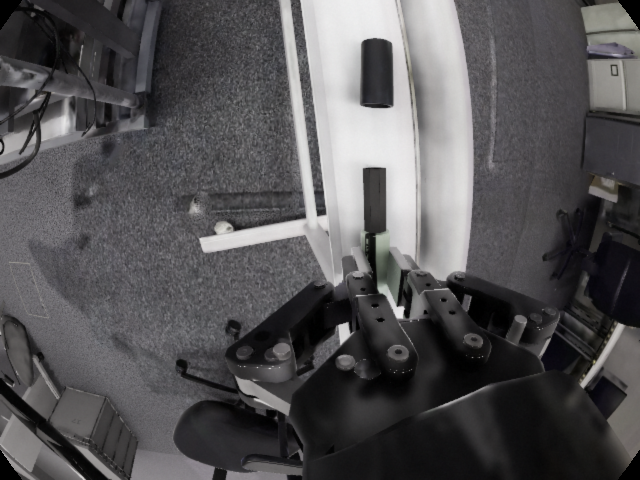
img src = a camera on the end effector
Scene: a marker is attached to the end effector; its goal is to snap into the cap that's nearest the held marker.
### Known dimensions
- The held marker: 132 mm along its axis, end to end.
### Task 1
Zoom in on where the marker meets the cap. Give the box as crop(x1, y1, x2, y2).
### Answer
crop(280, 40, 510, 270)
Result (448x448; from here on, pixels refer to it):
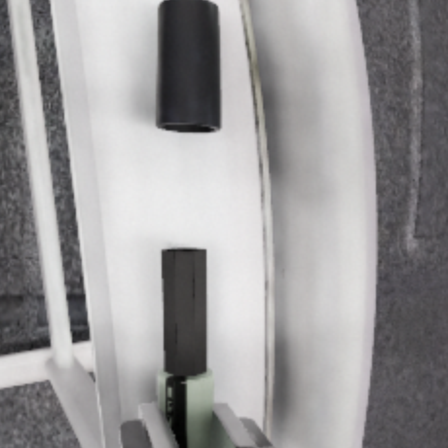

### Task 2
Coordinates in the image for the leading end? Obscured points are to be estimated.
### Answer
[183, 249]

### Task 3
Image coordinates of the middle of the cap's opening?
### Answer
[188, 128]

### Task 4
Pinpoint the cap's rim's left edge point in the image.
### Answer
[161, 127]

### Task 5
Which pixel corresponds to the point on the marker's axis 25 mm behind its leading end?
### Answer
[185, 333]

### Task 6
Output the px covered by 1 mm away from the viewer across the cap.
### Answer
0.5

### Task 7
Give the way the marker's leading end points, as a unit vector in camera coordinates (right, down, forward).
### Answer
[-0.07, -0.94, -0.33]

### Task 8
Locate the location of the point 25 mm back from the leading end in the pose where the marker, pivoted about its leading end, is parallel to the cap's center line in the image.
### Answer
[178, 333]

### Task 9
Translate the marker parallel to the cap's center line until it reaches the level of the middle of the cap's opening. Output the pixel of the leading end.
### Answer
[187, 127]

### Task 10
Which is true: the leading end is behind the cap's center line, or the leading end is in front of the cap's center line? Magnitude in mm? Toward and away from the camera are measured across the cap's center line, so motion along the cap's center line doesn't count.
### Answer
Hard to tell from this view: probably between 4.0 mm in front and 11.0 mm behind. A closer look or another angle would help.

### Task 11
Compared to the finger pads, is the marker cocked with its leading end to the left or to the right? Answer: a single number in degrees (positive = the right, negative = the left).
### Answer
-1
